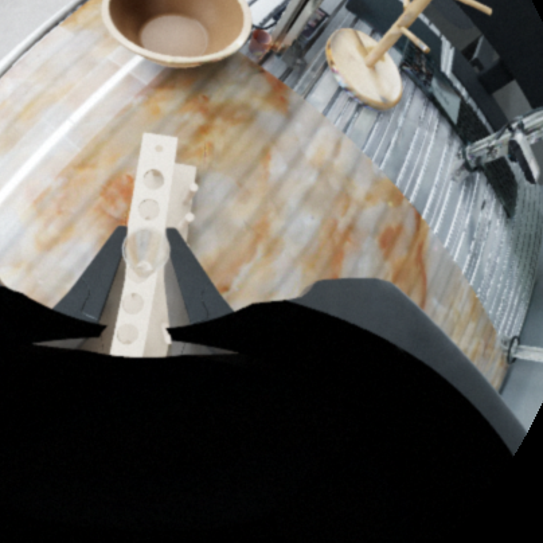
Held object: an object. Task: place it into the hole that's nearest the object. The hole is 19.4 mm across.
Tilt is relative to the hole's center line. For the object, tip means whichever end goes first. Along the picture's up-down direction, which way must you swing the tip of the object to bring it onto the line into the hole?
Upward
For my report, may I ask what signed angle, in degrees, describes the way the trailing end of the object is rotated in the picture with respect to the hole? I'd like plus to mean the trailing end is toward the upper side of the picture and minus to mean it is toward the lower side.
+3.2°
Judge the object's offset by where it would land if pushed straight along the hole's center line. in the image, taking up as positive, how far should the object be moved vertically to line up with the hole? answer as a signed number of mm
-2.8 mm
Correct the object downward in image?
Yes
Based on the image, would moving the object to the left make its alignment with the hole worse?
No
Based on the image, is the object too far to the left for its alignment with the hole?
No
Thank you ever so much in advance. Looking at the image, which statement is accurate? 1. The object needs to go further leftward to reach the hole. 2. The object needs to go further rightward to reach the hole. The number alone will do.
1
